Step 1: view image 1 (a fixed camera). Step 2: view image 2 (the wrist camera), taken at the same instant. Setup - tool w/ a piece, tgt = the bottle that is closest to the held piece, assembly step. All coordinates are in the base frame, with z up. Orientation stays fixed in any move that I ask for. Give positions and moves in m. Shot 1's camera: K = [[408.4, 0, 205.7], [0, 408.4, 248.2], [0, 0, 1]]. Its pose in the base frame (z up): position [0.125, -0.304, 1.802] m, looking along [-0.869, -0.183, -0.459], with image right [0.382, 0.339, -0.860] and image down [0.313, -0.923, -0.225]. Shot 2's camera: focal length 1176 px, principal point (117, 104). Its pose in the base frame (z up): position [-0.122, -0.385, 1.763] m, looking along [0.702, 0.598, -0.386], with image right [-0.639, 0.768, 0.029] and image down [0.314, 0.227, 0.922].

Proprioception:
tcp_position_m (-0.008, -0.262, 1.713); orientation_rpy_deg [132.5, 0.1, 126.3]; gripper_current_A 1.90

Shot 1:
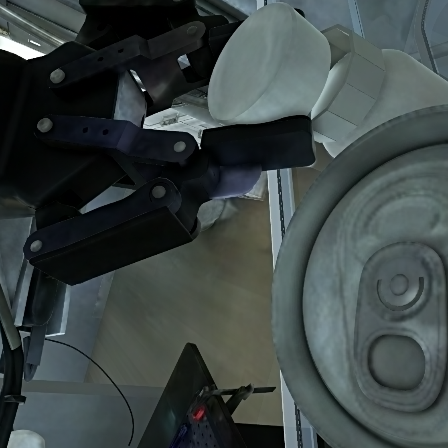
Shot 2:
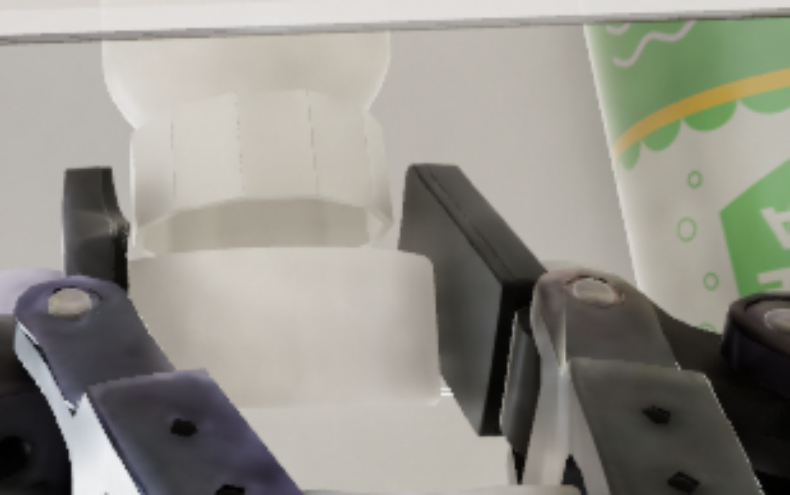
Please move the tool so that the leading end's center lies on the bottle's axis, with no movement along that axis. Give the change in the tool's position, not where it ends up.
(0.007, 0.007, 0.000)
